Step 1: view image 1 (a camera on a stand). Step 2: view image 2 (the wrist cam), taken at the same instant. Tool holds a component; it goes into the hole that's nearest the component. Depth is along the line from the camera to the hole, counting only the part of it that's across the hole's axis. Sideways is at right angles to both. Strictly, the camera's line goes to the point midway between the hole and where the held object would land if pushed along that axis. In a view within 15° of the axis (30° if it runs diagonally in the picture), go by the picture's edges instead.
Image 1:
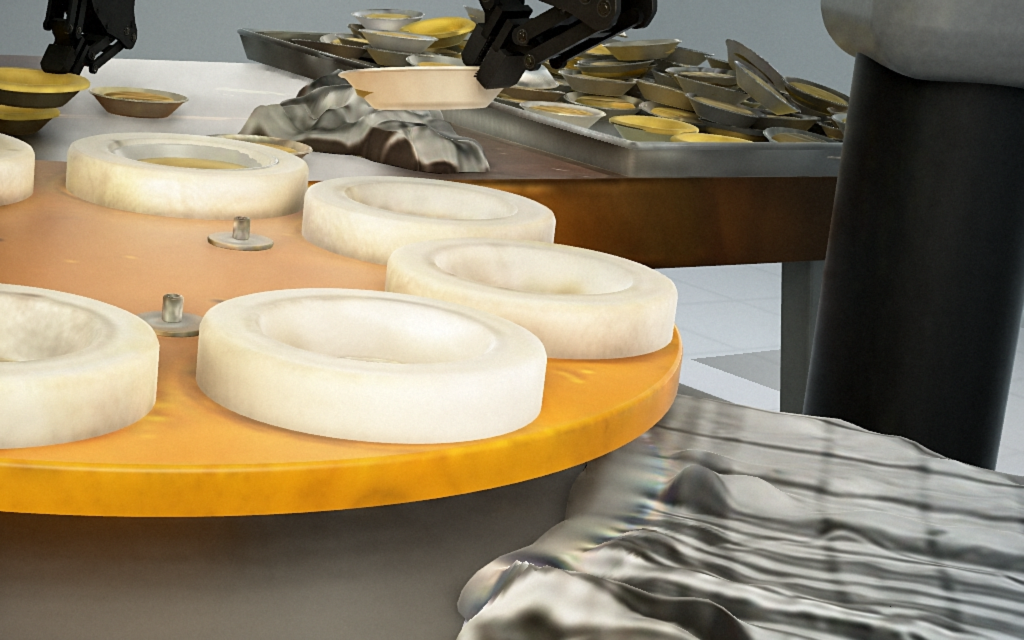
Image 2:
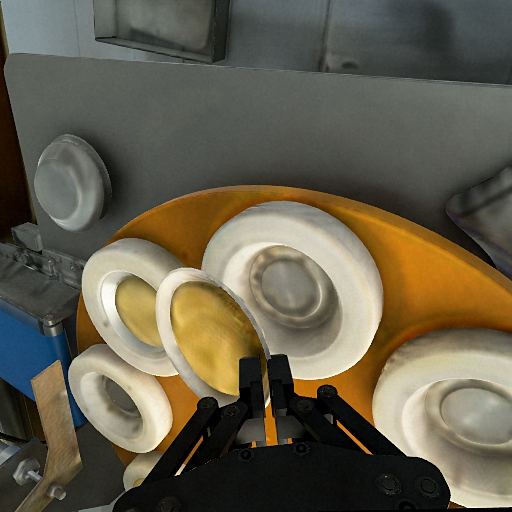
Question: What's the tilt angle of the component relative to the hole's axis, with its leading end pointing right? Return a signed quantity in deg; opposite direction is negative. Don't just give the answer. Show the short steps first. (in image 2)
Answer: Leading end at (229, 330)
10 mm back along its center line: (214, 340)
If it were straight, that would be at (217, 342)
The difference has a component of 3.6 px left
At about 2.16 px/mm, that's 3.6 / 2.16 = 1.7 mm
Its rear end leans asin(1.7 / 10) = 10° that way, so its leading end points right
Answer: 10
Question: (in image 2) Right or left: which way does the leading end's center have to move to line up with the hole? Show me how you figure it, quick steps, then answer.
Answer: Leading end at (229, 330), hole at (279, 303)
Gap along the axis ≈ 37.5 mm
Pushed straight in, it lands at (264, 294)
Its miss has a component of 16.5 px left
Scale that way ≈ 1.83 px/mm
Offset = 16.5 / 1.83 = 9.0 mm
Answer: Right
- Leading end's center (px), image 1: (430, 108)
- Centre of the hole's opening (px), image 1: (431, 201)
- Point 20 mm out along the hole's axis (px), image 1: (436, 153)
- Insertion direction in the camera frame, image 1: [-0.11, 0.97, 0.23]
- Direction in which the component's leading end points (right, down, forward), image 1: [0.02, 1.00, 0.08]
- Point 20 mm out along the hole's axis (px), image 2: (262, 322)
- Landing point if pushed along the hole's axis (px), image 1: (421, 197)
